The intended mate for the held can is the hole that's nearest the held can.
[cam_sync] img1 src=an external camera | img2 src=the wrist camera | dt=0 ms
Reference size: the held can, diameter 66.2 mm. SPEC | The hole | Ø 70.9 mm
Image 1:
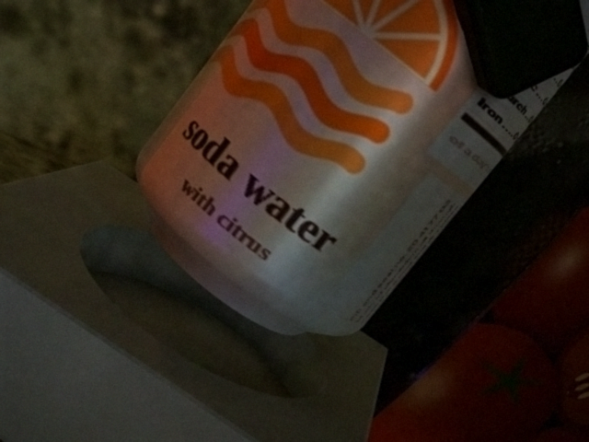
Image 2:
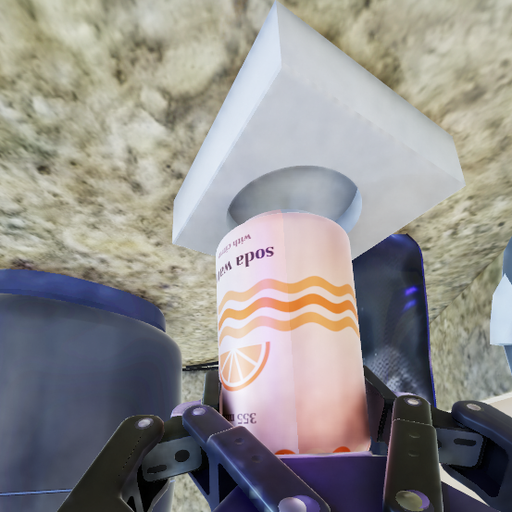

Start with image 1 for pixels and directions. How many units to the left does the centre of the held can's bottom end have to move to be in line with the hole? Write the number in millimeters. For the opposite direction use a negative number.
-0.7
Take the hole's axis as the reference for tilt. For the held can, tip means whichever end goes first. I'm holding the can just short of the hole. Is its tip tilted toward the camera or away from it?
Toward the camera.
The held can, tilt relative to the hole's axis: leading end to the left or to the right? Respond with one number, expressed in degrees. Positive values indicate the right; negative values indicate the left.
-6
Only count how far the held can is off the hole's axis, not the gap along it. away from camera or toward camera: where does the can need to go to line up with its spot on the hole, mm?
away from camera, 8.9 mm
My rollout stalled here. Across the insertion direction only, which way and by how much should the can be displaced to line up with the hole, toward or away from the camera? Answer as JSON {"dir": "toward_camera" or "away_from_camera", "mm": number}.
{"dir": "away_from_camera", "mm": 8.9}
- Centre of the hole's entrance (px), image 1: (208, 305)
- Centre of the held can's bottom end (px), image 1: (226, 272)
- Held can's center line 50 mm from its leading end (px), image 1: (356, 105)
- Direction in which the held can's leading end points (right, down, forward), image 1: [-0.61, 0.78, 0.15]
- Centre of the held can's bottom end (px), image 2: (280, 235)
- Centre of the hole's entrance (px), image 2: (292, 220)
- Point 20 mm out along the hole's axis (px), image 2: (295, 253)
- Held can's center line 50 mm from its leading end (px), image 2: (286, 330)
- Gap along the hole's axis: 12.6 mm
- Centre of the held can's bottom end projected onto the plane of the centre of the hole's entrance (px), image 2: (278, 215)
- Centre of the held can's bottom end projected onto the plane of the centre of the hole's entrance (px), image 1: (199, 315)
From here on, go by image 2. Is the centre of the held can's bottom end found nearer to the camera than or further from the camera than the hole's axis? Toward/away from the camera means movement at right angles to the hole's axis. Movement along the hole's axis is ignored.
Nearer
